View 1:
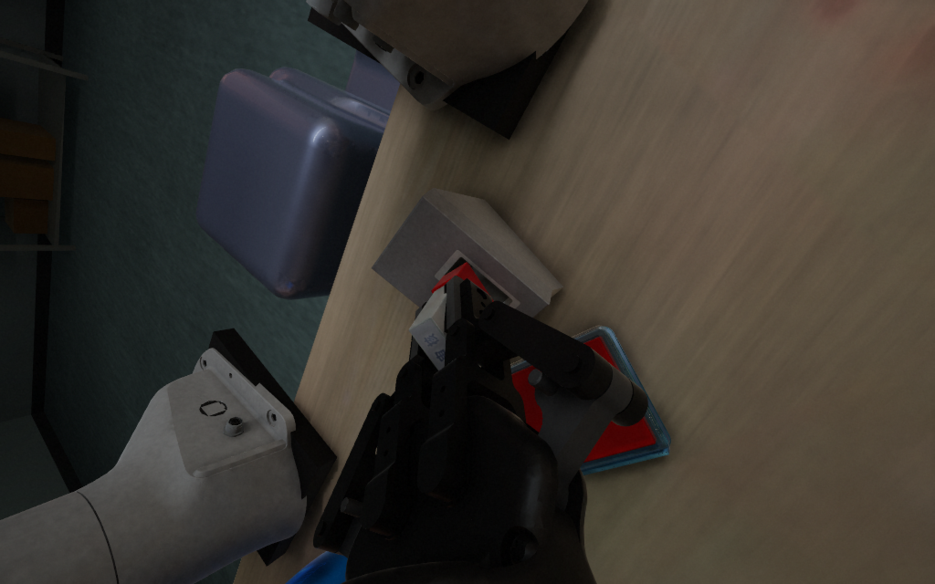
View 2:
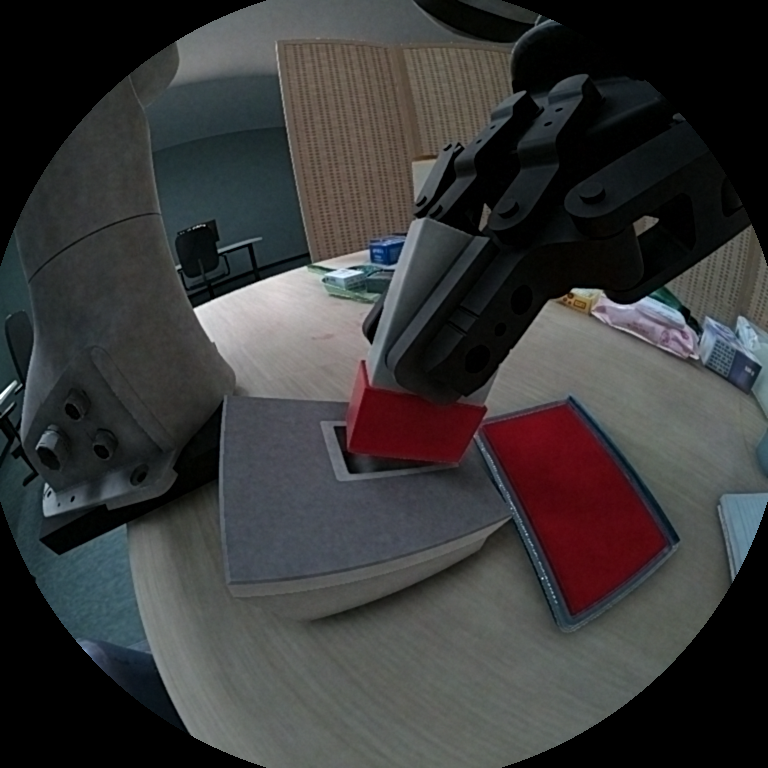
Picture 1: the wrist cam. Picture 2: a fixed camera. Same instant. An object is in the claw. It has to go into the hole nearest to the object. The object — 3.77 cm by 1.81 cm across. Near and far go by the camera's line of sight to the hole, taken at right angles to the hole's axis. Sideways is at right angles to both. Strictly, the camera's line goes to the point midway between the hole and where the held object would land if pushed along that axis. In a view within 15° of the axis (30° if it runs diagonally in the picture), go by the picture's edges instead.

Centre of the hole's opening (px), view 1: [476, 289]
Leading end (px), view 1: [472, 296]
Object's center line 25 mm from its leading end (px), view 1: [462, 314]
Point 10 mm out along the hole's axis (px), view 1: [472, 297]
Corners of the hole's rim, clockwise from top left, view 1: [460, 256], [513, 300], [491, 320], [441, 278]
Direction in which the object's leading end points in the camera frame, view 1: [0.22, -0.37, 0.90]
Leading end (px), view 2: [402, 440]
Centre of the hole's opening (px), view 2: [393, 446]
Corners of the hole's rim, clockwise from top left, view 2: [332, 425], [425, 425], [449, 463], [348, 474]
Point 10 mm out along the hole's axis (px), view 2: [405, 426]
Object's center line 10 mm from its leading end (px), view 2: [412, 416]
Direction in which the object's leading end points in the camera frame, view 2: [-0.27, 0.86, 0.43]
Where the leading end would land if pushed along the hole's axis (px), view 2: [396, 450]
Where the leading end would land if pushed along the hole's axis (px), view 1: [475, 291]
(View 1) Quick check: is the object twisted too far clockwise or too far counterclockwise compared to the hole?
clockwise
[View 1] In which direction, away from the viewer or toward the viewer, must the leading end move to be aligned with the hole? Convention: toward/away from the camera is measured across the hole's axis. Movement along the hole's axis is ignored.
Toward
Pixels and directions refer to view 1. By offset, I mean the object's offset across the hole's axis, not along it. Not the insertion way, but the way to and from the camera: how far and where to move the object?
2.0 mm closer to the camera
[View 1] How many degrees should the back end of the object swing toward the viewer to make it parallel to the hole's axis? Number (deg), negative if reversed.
-7.8
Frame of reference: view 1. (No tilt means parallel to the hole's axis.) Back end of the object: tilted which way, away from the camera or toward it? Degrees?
Toward the camera, 7.8°
